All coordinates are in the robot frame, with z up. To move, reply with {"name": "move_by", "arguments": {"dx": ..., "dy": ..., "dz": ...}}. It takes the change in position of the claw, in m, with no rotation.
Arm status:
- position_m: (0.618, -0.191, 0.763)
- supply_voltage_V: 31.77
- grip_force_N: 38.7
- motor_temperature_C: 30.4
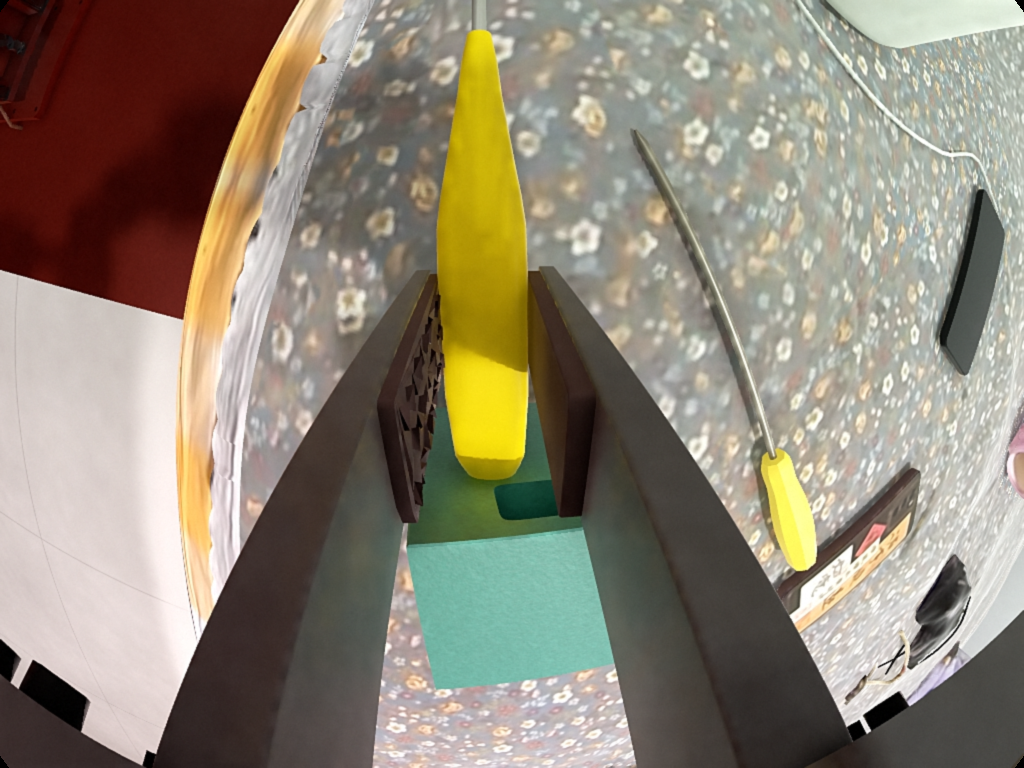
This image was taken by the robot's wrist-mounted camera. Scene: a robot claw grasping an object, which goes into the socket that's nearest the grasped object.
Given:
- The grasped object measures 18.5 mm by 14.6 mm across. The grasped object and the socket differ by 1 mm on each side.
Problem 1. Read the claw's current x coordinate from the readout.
0.618
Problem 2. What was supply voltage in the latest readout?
31.77 V
